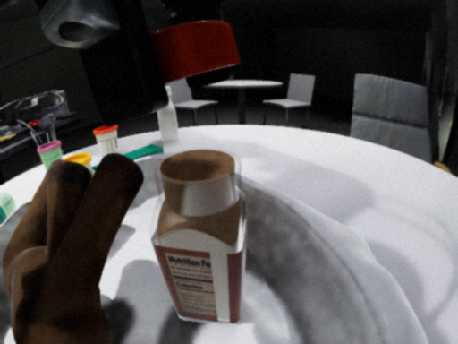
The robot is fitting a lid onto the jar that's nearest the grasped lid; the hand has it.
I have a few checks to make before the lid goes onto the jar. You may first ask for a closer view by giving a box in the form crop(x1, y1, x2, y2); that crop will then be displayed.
crop(50, 0, 320, 270)
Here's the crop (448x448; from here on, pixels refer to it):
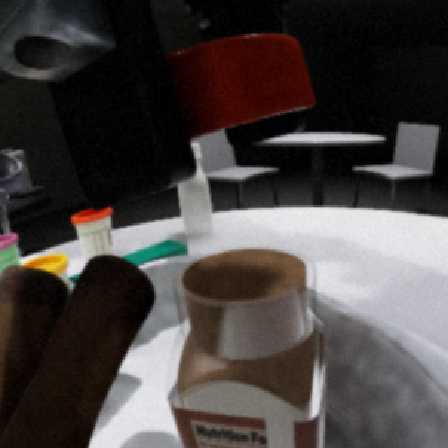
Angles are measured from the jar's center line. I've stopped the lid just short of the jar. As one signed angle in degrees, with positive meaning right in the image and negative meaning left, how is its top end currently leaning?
-12°
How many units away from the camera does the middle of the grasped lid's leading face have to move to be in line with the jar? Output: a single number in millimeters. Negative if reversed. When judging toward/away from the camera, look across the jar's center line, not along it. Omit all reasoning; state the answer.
5.9
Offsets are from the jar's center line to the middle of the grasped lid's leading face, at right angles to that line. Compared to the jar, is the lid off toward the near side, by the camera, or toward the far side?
Toward the near side, 5.9 mm.
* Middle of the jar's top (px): [244, 269]
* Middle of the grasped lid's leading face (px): [217, 131]
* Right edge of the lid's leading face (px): [315, 105]
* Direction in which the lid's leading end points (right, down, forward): [0.24, 0.87, 0.43]
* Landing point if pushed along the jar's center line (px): [230, 280]
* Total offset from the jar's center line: 6.9 mm
